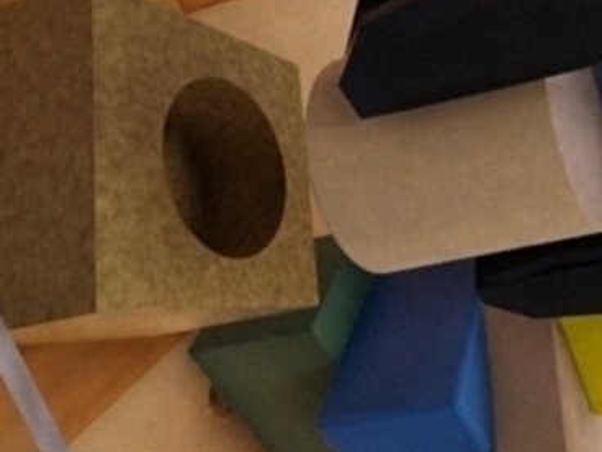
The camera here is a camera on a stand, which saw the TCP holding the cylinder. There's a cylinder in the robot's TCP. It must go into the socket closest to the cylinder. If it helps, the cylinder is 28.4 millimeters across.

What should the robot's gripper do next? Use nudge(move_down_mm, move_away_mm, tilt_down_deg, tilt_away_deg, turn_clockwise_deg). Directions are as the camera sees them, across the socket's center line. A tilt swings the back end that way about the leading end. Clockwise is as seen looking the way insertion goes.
nudge(-4.4, 14.8, 0, 0, 0)
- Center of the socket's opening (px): [230, 166]
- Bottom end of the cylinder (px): [365, 165]
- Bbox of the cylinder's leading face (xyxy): [302, 60, 415, 273]
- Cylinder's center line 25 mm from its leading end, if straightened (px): [544, 122]
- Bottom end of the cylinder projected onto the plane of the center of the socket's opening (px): [173, 211]
